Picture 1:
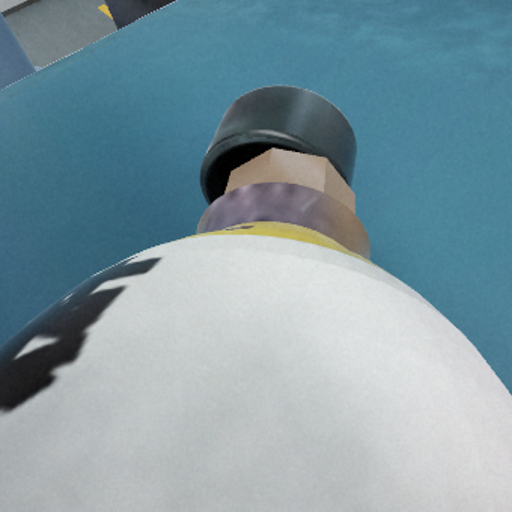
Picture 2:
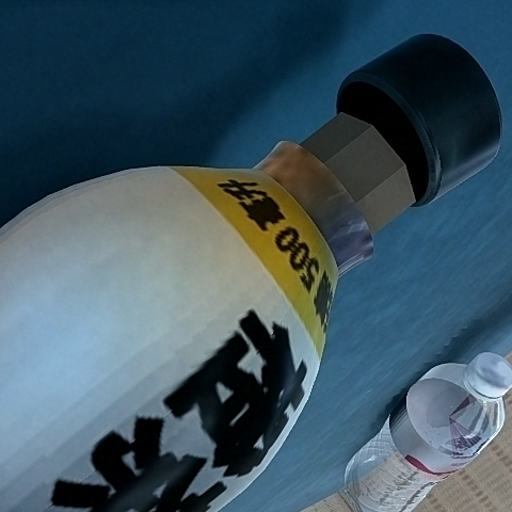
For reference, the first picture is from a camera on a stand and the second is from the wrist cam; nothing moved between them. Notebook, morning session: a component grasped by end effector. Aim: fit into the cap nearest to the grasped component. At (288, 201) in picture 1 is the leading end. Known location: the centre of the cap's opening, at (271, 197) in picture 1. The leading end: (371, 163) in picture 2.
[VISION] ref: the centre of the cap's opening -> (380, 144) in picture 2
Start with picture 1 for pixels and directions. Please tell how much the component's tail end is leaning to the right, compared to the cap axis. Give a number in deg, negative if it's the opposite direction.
4
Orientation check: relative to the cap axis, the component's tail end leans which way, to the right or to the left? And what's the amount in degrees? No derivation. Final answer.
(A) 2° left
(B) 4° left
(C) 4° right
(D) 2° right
C
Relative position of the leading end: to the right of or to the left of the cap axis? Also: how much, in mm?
3.4 mm right
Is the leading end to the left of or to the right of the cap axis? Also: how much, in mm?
3.4 mm right
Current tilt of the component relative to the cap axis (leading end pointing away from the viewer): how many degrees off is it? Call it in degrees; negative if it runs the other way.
6
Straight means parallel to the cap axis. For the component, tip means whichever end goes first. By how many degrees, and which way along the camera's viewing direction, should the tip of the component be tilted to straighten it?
6° toward the camera
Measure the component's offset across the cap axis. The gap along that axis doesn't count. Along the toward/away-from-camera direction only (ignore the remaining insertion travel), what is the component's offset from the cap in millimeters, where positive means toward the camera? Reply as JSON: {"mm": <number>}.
{"mm": 2.0}
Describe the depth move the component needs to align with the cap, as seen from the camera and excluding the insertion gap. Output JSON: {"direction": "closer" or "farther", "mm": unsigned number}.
{"direction": "farther", "mm": 2.0}
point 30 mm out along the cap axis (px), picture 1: (231, 330)
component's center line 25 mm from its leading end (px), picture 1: (273, 307)
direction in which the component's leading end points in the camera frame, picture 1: [0.14, -0.65, 0.74]
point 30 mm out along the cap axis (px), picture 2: (255, 222)
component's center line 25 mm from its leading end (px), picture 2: (275, 239)
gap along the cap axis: 2.0 mm
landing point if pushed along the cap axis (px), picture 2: (379, 158)
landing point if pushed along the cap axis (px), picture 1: (290, 194)
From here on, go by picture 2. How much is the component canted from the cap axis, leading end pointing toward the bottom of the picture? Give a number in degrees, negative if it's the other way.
-6
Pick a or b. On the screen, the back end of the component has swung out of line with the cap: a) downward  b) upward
a
